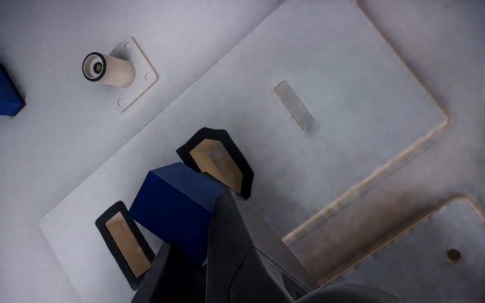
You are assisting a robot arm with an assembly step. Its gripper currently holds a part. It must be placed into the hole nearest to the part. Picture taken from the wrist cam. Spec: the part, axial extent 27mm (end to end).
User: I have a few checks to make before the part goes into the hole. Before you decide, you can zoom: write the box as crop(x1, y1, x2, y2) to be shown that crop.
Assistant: crop(90, 83, 310, 303)
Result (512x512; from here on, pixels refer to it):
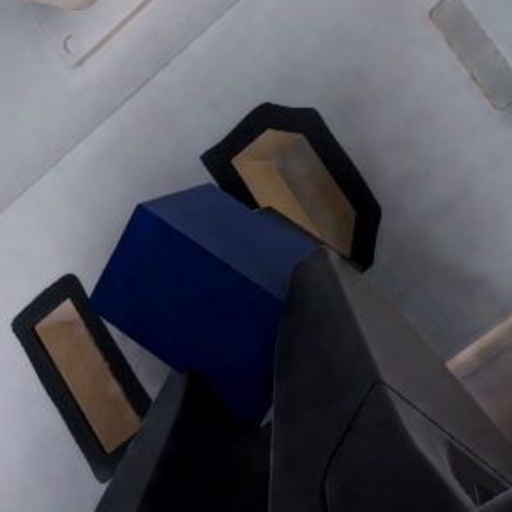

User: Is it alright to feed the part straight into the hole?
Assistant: Not yet. Swing the part's rear end 7° toward the top of the picture and 4° further from the camera, pivoting on its leading end. Move the part 7.6 mm toward the top of the picture and 1.0 mm further from the camera. Then guide it straight in.

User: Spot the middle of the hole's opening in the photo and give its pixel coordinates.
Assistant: (298,198)

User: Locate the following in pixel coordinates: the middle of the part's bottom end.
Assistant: (298,264)

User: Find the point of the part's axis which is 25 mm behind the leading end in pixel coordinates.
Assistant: (204,312)

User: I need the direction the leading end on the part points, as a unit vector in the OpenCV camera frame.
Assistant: [0.32, -0.10, 0.94]

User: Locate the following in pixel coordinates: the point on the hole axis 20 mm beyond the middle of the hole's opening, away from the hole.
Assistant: (213,201)

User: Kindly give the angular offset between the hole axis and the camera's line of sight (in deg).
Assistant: 26°

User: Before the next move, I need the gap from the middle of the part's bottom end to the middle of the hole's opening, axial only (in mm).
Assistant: 3.5 mm

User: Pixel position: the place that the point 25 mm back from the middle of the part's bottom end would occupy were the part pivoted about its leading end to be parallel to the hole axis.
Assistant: (186,281)

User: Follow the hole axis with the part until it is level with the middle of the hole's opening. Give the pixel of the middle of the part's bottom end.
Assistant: (311,262)
